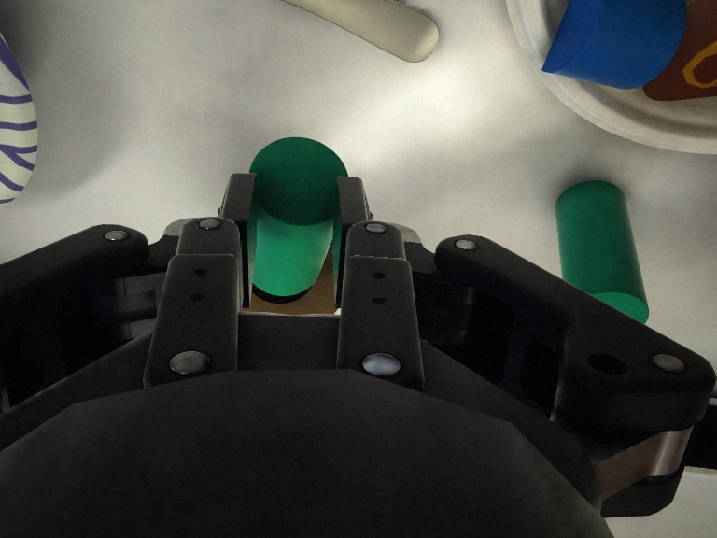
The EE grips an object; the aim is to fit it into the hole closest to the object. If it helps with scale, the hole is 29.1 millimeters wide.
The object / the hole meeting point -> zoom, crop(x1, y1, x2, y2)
crop(160, 120, 370, 330)
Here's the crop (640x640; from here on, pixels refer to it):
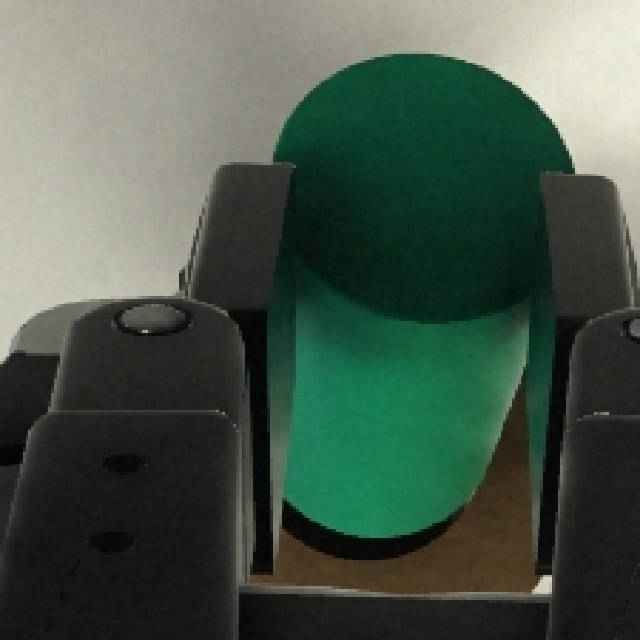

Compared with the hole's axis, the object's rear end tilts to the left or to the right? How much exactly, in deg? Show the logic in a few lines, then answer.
Leading end at (374, 425)
50 mm back along its center line: (417, 226)
If it were straight, that would be at (409, 334)
The difference has a component of 7.7 px to the right
At about 10.63 px/mm, that's 7.7 / 10.63 = 0.7 mm
Its rear end leans asin(0.7 / 50) = 1° that way, so its leading end points to the left
Answer: right, 1°

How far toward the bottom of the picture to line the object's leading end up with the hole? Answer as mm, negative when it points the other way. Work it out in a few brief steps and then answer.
Leading end at (374, 425), hole at (366, 441)
Gap along the axis ≈ 10.2 mm
Pushed straight in, it lands at (369, 439)
Its miss has a component of 2.7 px toward the top of the picture
Scale that way ≈ 8.11 px/mm
Offset = 2.7 / 8.11 = 0.3 mm
Answer: +0.3

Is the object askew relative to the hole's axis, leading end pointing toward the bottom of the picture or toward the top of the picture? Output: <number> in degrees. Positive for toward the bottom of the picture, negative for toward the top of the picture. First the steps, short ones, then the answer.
Leading end at (374, 425)
50 mm back along its center line: (417, 226)
If it were straight, that would be at (409, 334)
The difference has a component of 111.7 px toward the top of the picture
At about 10.34 px/mm, that's 111.7 / 10.34 = 10.8 mm
Its rear end leans asin(10.8 / 50) = 12° that way, so its leading end points toward the bottom of the picture
Answer: +12
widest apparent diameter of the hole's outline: 241 px
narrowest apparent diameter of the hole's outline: 235 px
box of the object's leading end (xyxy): [252, 315, 493, 538]
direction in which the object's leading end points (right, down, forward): [-0.18, 0.36, 0.91]
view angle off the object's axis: 23°
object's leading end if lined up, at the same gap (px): (371, 427)
